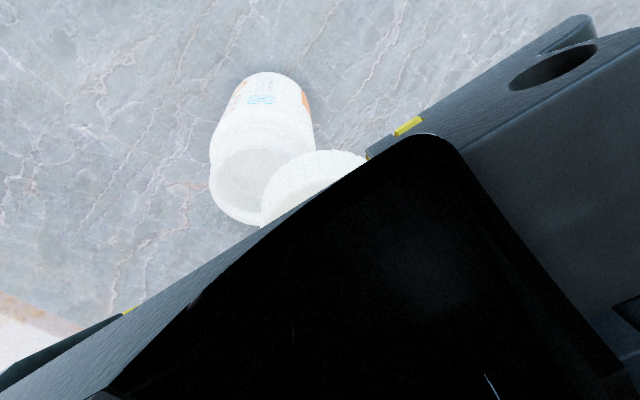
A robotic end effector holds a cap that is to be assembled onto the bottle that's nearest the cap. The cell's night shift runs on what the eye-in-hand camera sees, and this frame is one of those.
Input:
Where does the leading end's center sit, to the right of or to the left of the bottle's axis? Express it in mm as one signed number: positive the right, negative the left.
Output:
22.3
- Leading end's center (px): (325, 206)
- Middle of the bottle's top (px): (260, 188)
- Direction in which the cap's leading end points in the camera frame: [-0.10, -0.58, 0.81]
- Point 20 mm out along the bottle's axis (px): (255, 224)
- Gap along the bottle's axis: 12.7 mm
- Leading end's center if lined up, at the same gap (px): (257, 210)
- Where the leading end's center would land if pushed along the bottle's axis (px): (321, 185)
